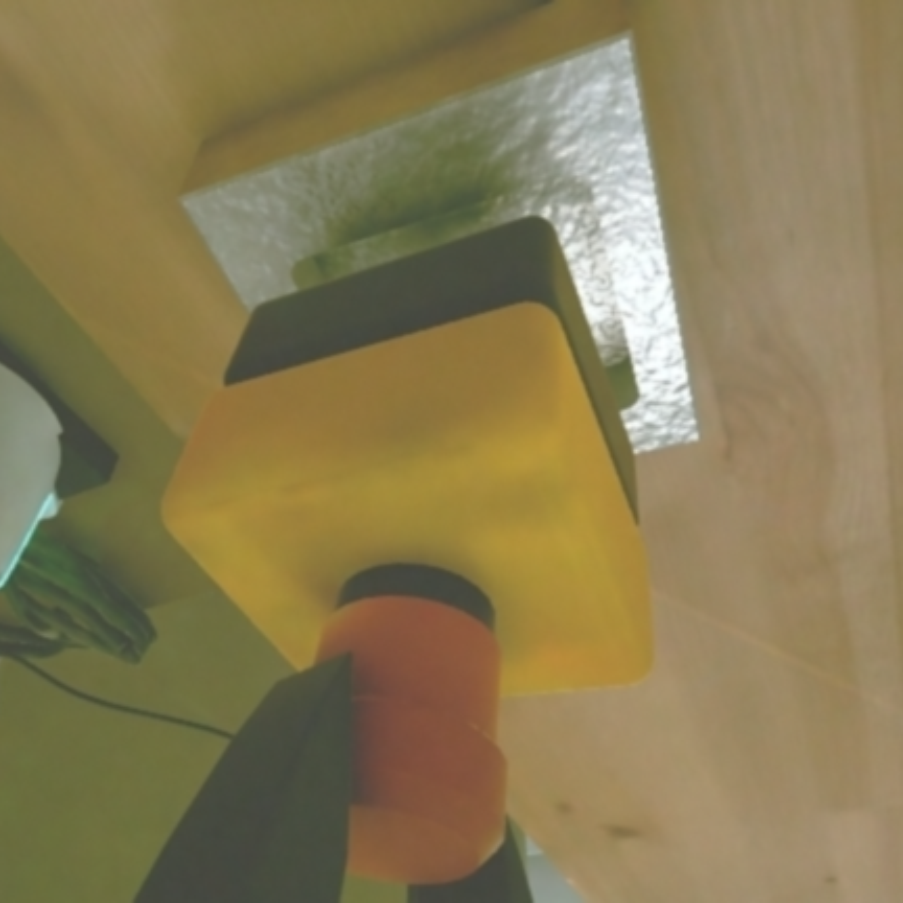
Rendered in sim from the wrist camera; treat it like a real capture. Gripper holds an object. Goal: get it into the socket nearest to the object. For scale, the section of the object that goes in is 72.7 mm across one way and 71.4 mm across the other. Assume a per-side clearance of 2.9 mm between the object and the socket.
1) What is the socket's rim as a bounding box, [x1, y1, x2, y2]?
[284, 167, 642, 461]

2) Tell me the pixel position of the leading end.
(448, 380)

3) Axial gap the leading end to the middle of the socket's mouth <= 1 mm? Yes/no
no

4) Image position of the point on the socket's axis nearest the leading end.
(474, 416)

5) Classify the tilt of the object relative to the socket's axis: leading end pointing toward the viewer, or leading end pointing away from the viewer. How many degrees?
away, 2.1°

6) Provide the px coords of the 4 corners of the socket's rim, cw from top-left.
(284, 264), (586, 167), (642, 406), (391, 461)

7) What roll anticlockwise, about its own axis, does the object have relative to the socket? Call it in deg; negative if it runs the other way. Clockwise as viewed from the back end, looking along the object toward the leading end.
3.7

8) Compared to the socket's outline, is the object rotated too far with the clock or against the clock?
against

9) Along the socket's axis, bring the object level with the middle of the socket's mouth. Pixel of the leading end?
(448, 304)

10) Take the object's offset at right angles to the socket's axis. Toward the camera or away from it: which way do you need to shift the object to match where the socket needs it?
Away

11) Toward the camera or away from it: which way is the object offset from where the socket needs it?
Toward

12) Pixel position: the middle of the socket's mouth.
(472, 339)

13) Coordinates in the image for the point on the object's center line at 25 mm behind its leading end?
(436, 453)

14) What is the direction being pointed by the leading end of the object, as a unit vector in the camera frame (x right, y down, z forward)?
[0.19, -0.69, 0.69]

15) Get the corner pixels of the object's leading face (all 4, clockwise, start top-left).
(252, 302), (547, 204), (634, 454), (378, 502)

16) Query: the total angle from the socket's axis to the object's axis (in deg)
6.0°
